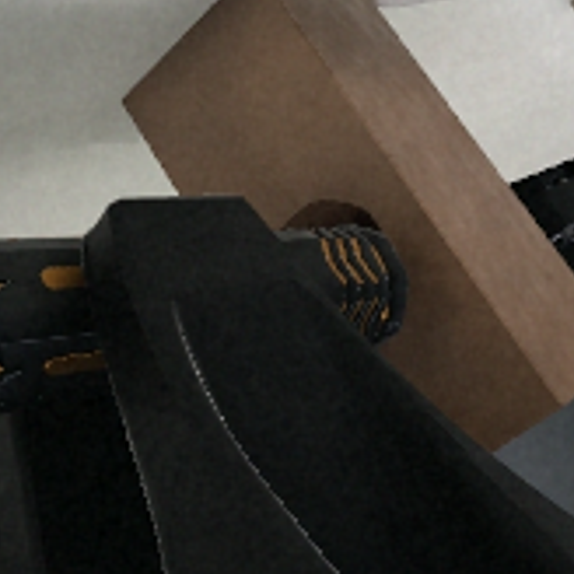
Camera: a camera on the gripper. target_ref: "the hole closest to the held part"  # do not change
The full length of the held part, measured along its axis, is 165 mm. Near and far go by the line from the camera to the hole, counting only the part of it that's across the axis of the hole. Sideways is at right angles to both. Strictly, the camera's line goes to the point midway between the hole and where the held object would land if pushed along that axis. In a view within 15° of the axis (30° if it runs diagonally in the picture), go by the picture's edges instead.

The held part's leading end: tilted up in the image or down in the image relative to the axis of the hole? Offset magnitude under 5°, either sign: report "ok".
down
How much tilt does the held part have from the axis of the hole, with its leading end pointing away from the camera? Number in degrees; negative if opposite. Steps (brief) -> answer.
Leading end at [362, 288]
50 mm back along its center line: [82, 315]
If it were straight, that would be at [148, 367]
The difference has a component of 58.2 px away from the camera
At about 6.69 px/mm, that's 58.2 / 6.69 = 8.7 mm
Its back end leans asin(8.7 / 50) = 10° that way, so its leading end points toward the camera
Final answer: -10
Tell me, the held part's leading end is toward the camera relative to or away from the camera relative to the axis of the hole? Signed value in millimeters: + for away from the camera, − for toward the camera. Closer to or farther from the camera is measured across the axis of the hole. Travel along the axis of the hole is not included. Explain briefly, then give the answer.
Leading end at [362, 288], hole at [333, 271]
Gap along the axis ≈ 8.7 mm
Pushed straight in, it lands at [387, 279]
Its miss has a component of 48.3 px toward the camera
Scale that way ≈ 5.33 px/mm
Offset = 48.3 / 5.33 = 9.1 mm
Final answer: -9.1
